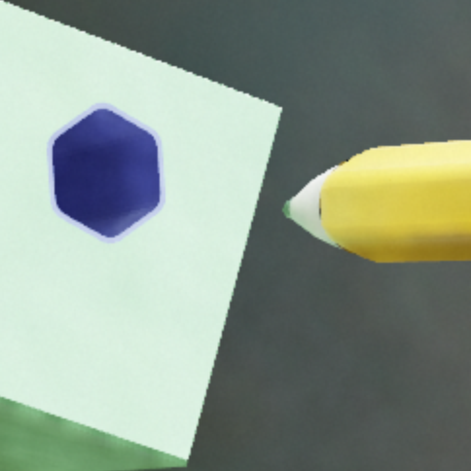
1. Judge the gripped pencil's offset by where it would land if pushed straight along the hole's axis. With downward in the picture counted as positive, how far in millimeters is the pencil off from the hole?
+5.2 mm

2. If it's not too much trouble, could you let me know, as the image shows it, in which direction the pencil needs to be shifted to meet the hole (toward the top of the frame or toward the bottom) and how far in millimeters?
Toward the top of the frame, 5.2 mm

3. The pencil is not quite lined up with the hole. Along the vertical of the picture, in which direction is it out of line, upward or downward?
Downward

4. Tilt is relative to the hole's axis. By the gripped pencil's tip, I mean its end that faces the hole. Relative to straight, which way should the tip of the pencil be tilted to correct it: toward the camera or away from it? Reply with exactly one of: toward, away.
toward

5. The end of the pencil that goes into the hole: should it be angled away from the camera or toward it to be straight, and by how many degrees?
Toward the camera, 4.9°

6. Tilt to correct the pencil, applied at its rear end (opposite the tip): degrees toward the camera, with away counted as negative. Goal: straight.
-4.9°

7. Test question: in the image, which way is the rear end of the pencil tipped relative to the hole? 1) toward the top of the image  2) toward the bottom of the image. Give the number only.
2

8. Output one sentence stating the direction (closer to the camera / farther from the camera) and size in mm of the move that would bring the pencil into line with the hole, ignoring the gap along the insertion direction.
Move it 1.8 mm farther from the camera.
